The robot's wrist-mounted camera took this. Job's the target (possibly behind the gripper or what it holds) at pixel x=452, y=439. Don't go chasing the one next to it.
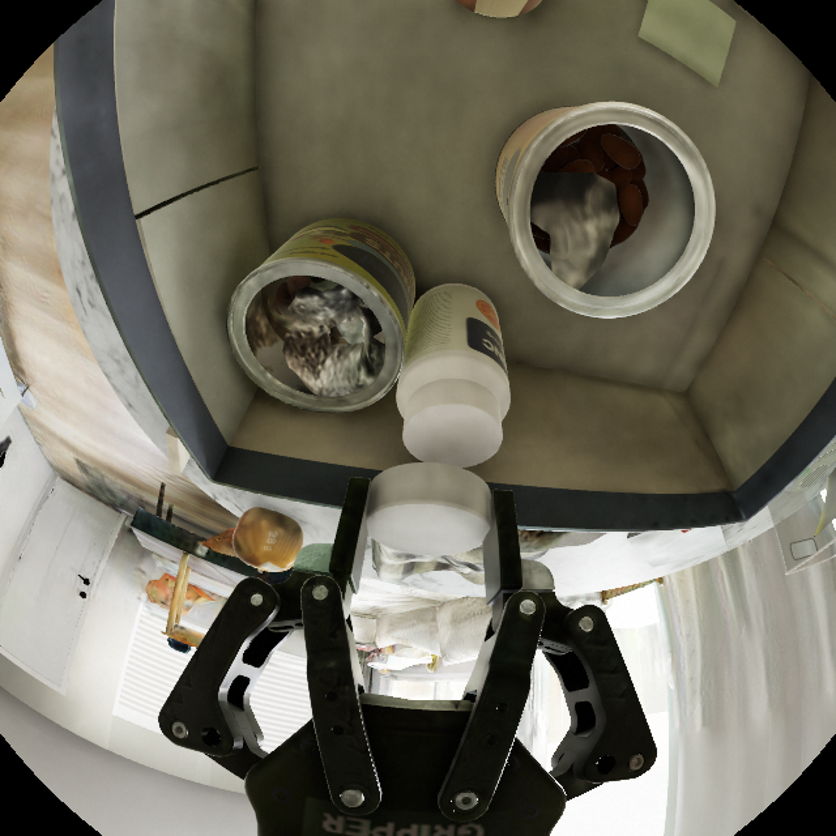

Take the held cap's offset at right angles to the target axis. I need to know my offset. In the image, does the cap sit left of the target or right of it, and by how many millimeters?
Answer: Left of it, 7.9 mm
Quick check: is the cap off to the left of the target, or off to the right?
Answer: It's off to the left.
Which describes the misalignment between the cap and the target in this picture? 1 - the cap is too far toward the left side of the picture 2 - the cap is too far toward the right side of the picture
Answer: 1
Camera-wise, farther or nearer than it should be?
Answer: Farther
